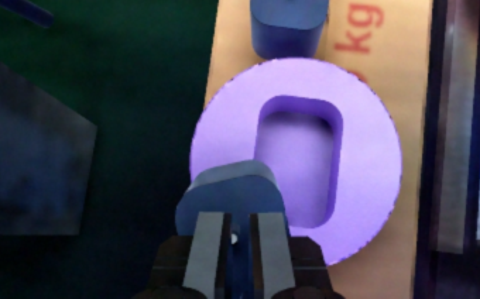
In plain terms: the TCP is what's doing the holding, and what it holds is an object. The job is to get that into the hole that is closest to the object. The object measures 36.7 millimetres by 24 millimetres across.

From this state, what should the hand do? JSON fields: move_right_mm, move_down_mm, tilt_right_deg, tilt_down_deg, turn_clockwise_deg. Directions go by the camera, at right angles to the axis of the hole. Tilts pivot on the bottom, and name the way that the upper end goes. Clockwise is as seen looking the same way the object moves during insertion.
{"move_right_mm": 15.6, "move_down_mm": -19.4, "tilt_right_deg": -1, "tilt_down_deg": -10, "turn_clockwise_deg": 20}

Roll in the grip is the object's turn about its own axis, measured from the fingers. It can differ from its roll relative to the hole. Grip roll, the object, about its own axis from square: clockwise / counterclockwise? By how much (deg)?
Counterclockwise, 13 degrees
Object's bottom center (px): x=242, y=227
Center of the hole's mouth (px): x=296, y=160
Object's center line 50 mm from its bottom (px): x=240, y=265
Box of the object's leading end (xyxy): [191, 159, 292, 296]
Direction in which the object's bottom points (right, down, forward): [-0.03, 0.04, 1.00]
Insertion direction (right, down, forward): [-0.01, 0.21, 0.98]
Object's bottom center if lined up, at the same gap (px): x=297, y=158
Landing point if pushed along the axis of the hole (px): x=242, y=227
